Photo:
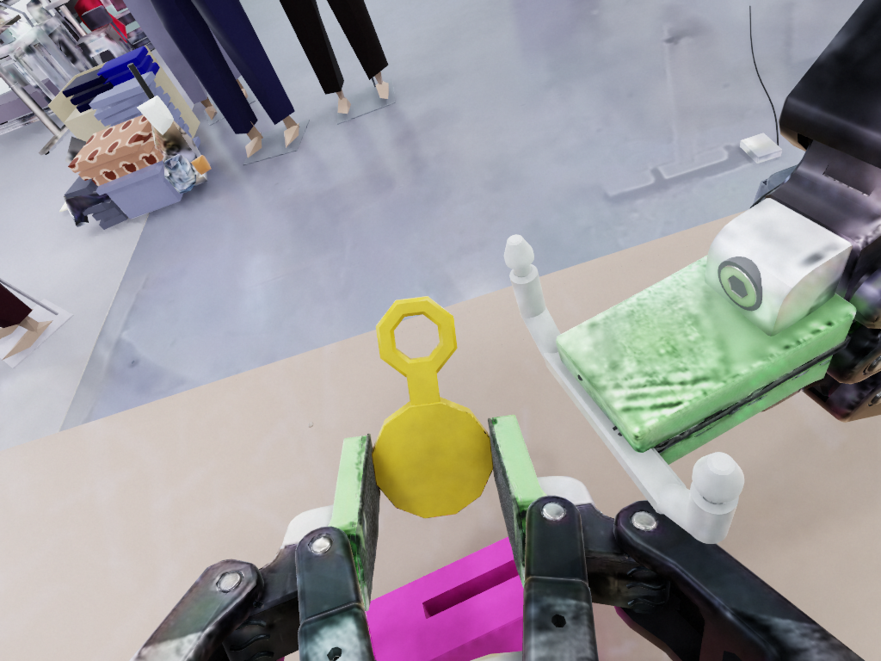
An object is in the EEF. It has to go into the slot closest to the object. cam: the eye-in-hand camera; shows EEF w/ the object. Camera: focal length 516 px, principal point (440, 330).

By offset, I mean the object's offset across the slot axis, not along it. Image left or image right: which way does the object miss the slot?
Image right
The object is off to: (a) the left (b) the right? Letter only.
b
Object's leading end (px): (439, 512)
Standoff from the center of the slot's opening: 34.5 mm
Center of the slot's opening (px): (473, 587)
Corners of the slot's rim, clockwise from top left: (422, 602), (519, 556), (526, 571), (425, 619)
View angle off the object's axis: 62.1°
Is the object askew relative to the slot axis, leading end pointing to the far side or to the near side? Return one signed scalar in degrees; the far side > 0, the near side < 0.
-11.1
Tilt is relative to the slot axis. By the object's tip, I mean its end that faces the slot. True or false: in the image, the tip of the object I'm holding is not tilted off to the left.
False
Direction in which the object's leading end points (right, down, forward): [0.12, 0.98, 0.15]
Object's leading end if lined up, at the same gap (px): (438, 513)
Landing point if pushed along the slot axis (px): (475, 585)
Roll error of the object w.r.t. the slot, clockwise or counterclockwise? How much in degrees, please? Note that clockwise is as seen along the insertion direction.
Clockwise, 6.5°
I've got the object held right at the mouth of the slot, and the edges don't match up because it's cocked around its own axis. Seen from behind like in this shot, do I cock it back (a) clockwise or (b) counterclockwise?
b
